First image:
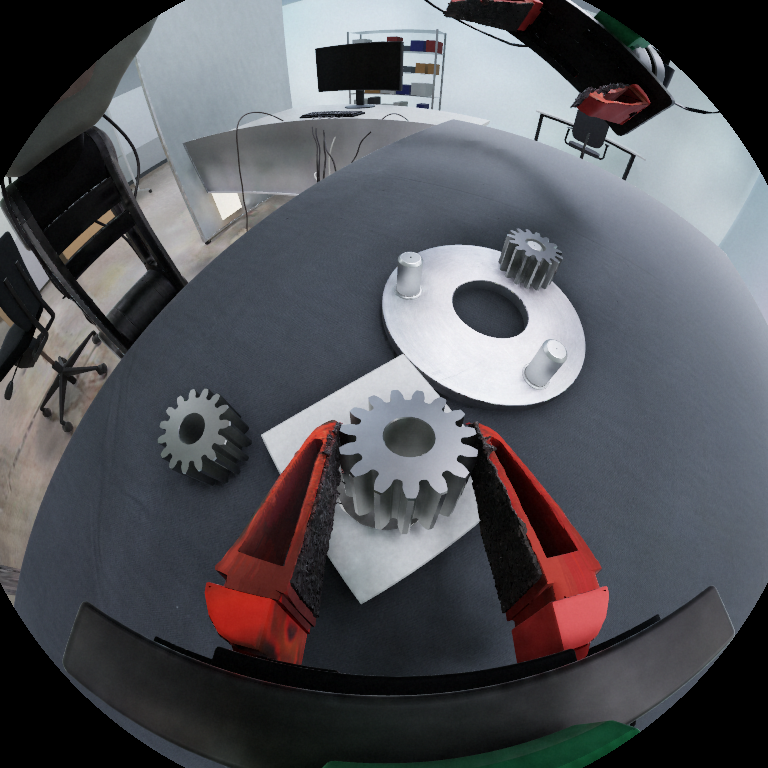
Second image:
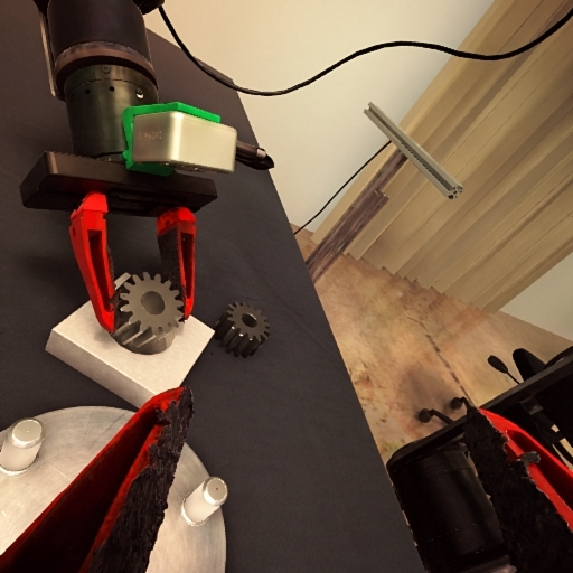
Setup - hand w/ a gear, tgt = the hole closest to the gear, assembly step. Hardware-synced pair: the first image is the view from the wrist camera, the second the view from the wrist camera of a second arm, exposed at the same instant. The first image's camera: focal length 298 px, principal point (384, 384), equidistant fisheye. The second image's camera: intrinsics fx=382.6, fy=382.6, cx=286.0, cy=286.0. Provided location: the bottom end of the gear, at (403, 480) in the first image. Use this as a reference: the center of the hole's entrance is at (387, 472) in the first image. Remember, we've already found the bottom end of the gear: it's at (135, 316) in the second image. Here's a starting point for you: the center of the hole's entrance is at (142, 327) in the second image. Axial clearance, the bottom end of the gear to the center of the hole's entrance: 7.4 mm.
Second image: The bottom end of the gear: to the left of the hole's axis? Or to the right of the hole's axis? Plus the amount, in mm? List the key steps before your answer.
Bottom at (135, 316), hole at (142, 327)
Gap along the axis ≈ 7.4 mm
Pushed straight in, it lands at (131, 323)
Its miss has a component of 11.3 px left
Scale that way ≈ 1.55 px/mm
Offset = 11.3 / 1.55 = 7.3 mm
So: 7.3 mm left
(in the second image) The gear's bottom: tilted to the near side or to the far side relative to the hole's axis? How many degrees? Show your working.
Bottom at (135, 316)
20 mm back along its center line: (149, 305)
If it were straight, that would be at (146, 296)
The difference has a component of 5.6 px to the near side
At about 1.11 px/mm, that's 5.6 / 1.11 = 5.0 mm
Its top leans asin(5.0 / 20) = 14° that way, so its bottom points to the far side
So: 14° to the far side
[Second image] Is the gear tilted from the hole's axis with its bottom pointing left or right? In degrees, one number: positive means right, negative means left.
-13
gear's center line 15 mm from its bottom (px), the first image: (406, 456)
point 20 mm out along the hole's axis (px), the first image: (388, 458)
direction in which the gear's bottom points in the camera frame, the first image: [-0.01, 0.76, 0.65]
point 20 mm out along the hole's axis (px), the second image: (153, 308)
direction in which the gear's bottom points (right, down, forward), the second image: [-0.69, 0.38, 0.62]
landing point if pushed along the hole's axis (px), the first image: (402, 484)
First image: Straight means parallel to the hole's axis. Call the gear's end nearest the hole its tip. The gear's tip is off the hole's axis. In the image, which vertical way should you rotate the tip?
Up
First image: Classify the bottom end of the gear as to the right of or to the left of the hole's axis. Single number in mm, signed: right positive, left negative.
5.6
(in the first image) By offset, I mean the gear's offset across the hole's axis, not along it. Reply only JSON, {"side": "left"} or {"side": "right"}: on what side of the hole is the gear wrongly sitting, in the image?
{"side": "right"}
